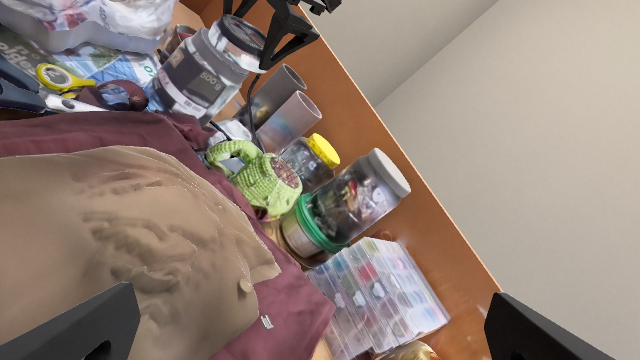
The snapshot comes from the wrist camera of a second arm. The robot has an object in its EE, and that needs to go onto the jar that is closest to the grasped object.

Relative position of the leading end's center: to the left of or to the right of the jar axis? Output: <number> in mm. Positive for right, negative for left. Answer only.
12.4
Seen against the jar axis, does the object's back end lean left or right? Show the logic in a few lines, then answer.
Leading end at [239, 52]
20 mm back along its center line: [246, 38]
If it were straight, that would be at [249, 40]
The difference has a component of 3.6 px left
At about 0.85 px/mm, that's 3.6 / 0.85 = 4.2 mm
Its back end leans asin(4.2 / 20) = 12° that way, so its leading end points right
=> Left
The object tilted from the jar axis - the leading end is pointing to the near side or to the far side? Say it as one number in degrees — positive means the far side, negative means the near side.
6
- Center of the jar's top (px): [225, 51]
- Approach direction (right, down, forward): [-0.73, 0.61, 0.32]
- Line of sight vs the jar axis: 75°
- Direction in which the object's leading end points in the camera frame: [-0.57, 0.67, 0.47]
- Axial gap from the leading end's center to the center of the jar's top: 13.4 mm
